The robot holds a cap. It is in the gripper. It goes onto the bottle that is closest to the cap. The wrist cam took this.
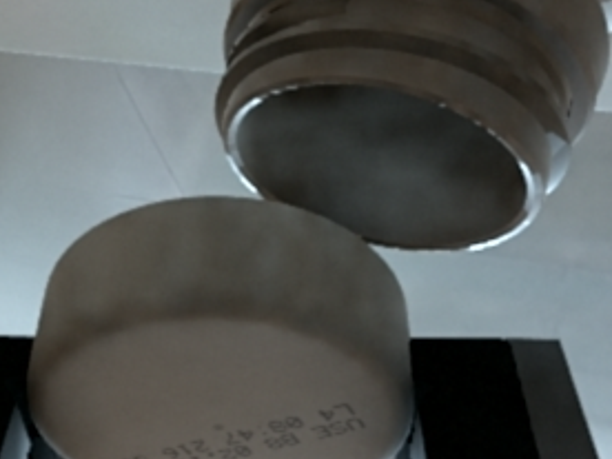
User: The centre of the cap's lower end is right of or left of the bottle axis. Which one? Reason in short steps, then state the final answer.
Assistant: Leading end at [224, 323], bottle at [374, 177]
Gap along the axis ≈ 16.1 mm
Pushed straight on, it lands at [265, 195]
Its miss has a component of 99.1 px left
Scale that way ≈ 9.28 px/mm
Offset = 99.1 / 9.28 = 10.7 mm
Answer: Left
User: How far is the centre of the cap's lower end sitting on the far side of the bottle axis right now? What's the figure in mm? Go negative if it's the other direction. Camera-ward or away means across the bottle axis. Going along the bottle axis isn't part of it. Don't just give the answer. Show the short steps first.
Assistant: Leading end at [224, 323], bottle at [374, 177]
Gap along the axis ≈ 16.1 mm
Pushed straight on, it lands at [265, 195]
Its miss has a component of 47.0 px away from the camera
Scale that way ≈ 4.37 px/mm
Offset = 47.0 / 4.37 = 10.8 mm
Answer: 10.8
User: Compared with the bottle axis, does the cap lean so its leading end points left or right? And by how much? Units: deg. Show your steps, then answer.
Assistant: Leading end at [224, 323]
10 mm back along its center line: [219, 401]
If it were straight, that would be at [196, 411]
The difference has a component of 21.2 px right
At about 9.83 px/mm, that's 21.2 / 9.83 = 2.2 mm
Its tail end leans asin(2.2 / 10) = 13° that way, so its leading end points left
Answer: 13 deg left
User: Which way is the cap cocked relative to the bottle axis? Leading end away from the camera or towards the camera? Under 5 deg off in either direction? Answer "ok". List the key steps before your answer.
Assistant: If it were straight, the cap would be seen about 72° from end-on
It's seen about 52° from end-on
Its tail end leans 72 - 52 = 20° towards the camera, so its leading end points away from the camera
Answer: Away
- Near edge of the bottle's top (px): [412, 86]
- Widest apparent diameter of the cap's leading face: 363 px
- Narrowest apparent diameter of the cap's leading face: 227 px
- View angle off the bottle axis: 60 deg
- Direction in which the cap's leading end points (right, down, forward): [0.06, -0.73, 0.68]
